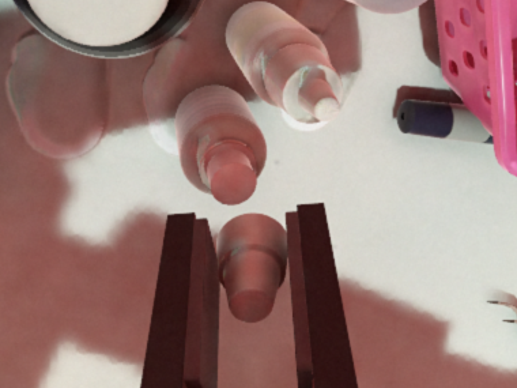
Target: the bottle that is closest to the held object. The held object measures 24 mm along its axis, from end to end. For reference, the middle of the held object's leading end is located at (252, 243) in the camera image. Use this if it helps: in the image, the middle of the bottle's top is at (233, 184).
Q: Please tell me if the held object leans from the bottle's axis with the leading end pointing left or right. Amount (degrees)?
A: 12° right

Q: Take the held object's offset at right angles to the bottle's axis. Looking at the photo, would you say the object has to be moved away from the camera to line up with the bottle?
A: No

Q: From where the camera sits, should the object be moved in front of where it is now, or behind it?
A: in front

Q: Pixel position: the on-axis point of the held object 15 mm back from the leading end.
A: (251, 280)

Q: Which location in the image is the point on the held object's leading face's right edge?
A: (288, 234)

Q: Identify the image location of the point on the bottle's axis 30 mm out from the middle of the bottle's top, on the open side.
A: (252, 241)

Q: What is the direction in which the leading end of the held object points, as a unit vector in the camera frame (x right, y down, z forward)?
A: [-0.03, -0.31, 0.95]

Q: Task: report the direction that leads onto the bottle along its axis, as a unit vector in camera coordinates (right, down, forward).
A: [-0.24, -0.29, 0.93]

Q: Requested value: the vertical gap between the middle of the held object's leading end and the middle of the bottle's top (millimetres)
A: 21.0

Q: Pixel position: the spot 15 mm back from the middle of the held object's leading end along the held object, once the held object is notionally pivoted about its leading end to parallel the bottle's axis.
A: (264, 278)

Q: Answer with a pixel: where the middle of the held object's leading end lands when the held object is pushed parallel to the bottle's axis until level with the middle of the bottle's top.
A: (240, 203)
